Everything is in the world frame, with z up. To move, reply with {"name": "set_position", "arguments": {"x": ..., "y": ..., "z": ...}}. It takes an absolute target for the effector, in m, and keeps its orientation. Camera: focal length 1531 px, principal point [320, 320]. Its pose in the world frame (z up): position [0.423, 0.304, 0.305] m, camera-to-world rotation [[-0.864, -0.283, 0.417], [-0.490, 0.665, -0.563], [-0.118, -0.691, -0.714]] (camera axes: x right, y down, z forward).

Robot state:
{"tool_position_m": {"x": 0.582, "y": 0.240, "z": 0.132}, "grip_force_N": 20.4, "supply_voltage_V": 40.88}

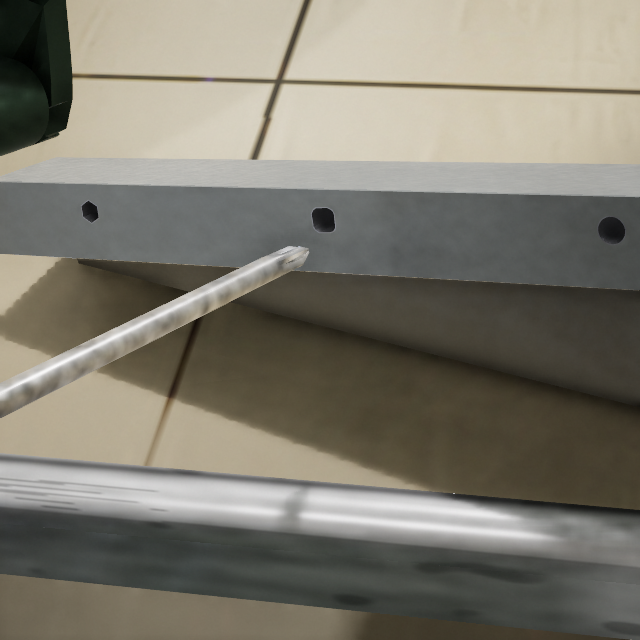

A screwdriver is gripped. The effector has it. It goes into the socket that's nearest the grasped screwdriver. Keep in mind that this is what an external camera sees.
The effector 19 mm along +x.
{"name": "set_position", "arguments": {"x": 0.601, "y": 0.240, "z": 0.132}}

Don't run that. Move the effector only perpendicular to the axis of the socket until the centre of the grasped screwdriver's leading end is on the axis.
{"name": "set_position", "arguments": {"x": 0.585, "y": 0.239, "z": 0.135}}
